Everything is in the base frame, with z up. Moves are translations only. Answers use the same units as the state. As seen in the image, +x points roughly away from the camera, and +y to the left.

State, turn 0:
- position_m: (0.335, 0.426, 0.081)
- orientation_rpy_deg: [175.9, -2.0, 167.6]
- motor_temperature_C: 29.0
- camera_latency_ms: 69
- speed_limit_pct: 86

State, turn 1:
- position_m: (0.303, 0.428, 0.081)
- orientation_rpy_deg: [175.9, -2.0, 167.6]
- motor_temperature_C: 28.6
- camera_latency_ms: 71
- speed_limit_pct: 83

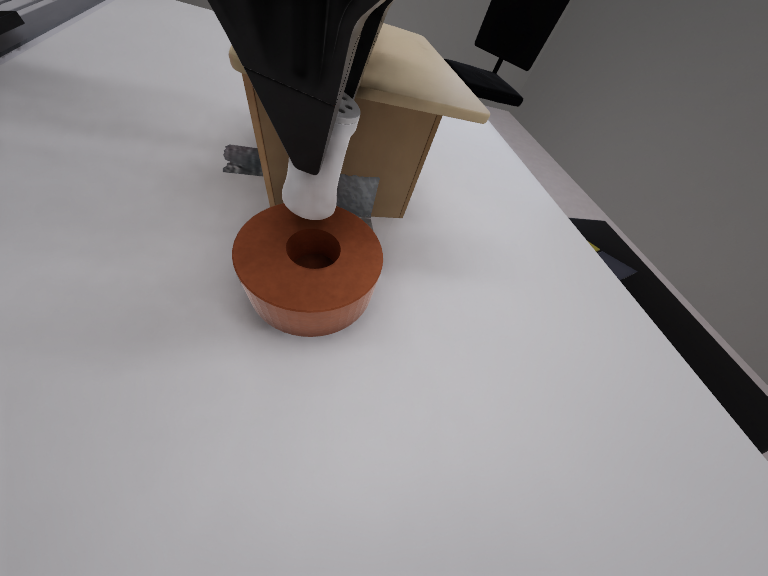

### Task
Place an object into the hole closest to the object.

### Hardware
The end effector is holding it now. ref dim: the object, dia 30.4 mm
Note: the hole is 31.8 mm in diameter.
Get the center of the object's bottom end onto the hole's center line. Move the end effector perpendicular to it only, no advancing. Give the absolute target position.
(0.281, 0.424, 0.081)
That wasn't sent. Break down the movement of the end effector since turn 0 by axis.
(-0.032, 0.002, 0.000)
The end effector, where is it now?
(0.303, 0.428, 0.081)
